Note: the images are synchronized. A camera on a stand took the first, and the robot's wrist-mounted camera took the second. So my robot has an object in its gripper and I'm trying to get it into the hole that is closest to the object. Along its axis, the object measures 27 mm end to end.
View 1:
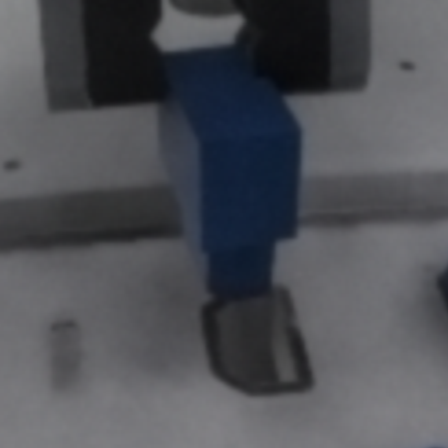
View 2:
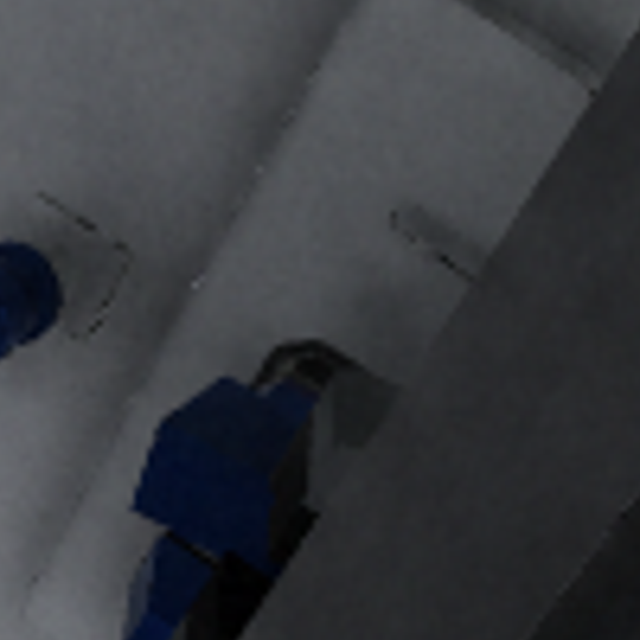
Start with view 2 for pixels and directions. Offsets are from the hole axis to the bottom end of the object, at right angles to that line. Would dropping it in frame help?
Yes
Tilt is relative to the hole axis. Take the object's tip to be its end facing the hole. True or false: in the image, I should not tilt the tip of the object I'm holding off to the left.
False
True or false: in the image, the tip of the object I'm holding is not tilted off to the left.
True
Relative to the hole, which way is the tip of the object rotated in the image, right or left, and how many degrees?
Right, 2.3 degrees
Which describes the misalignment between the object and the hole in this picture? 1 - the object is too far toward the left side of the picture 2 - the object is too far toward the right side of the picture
2
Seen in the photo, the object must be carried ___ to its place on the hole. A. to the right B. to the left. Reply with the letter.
B
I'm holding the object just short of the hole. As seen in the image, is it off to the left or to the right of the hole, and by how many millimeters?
To the right, 3 mm
